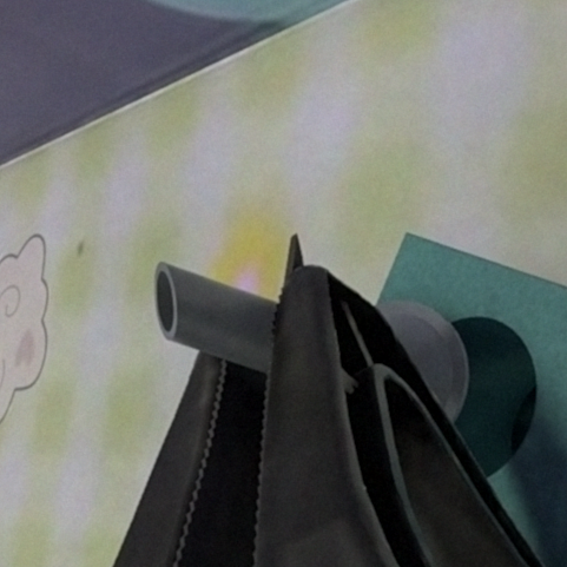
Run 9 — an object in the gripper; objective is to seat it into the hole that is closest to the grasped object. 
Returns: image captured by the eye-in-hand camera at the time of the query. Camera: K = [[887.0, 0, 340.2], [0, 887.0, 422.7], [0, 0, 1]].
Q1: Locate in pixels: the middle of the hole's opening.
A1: [462, 400]

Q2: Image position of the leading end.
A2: [394, 379]

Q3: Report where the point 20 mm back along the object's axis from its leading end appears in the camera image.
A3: [316, 353]

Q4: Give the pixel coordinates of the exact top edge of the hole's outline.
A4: [489, 317]

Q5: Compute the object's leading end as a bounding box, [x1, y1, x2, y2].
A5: [327, 302, 468, 457]

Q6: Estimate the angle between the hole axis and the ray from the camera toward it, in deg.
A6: 39

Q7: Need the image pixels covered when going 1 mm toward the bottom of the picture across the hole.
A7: 7.5

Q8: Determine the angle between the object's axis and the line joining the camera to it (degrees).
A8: 27

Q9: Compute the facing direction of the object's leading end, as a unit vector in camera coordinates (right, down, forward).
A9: [0.49, 0.10, 0.87]

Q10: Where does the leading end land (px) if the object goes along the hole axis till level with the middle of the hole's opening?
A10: [439, 393]

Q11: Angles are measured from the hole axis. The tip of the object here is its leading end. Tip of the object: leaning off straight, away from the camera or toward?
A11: Away

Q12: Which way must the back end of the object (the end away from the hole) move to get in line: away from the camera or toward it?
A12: Away from the camera

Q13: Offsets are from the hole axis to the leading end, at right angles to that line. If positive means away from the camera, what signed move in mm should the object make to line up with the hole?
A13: -4.1 mm

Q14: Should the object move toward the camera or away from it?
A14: toward
